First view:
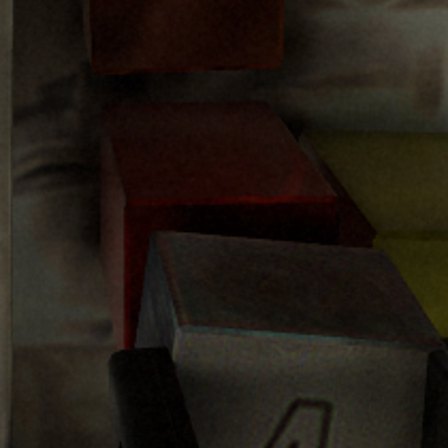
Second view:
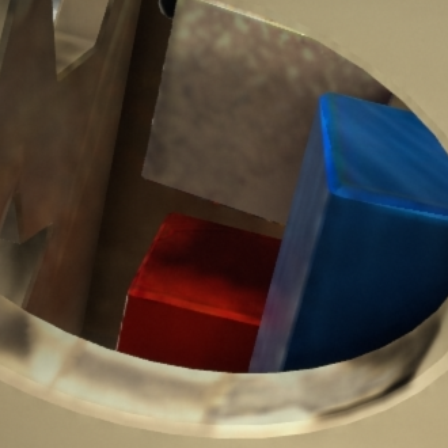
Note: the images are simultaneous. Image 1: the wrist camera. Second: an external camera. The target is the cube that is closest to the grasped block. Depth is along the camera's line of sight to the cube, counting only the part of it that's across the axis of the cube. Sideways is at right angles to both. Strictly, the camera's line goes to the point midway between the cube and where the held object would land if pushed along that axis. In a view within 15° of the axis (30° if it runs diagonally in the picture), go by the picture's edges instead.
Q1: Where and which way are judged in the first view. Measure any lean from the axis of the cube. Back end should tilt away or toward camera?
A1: toward

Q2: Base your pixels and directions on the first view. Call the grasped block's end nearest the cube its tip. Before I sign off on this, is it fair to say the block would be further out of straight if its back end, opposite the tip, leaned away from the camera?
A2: Yes

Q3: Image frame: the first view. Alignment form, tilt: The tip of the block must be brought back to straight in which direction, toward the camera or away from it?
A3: The tip must be brought back 4° away from the camera.

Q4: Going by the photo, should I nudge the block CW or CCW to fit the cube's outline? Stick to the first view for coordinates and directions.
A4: Nudge it 7° CCW.
